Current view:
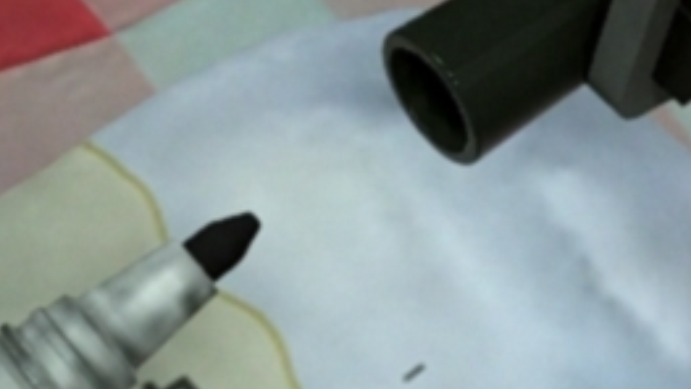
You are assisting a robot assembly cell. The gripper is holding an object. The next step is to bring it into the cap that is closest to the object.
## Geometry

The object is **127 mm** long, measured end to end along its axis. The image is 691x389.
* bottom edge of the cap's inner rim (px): (462, 151)
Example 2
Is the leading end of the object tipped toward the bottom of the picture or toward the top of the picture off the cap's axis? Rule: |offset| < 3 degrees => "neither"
up
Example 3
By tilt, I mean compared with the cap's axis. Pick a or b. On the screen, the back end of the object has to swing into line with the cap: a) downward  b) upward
b
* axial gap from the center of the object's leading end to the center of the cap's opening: 21.9 mm
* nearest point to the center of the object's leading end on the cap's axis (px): (257, 211)
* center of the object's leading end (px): (256, 217)
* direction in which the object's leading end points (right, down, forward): [0.74, -0.63, 0.24]
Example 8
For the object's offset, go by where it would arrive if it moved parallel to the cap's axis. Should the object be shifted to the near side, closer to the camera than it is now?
Yes
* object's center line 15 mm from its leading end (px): (136, 311)
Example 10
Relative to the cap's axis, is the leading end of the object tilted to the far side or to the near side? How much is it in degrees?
near side, 10.2 degrees
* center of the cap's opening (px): (428, 100)
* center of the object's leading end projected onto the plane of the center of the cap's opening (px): (426, 107)
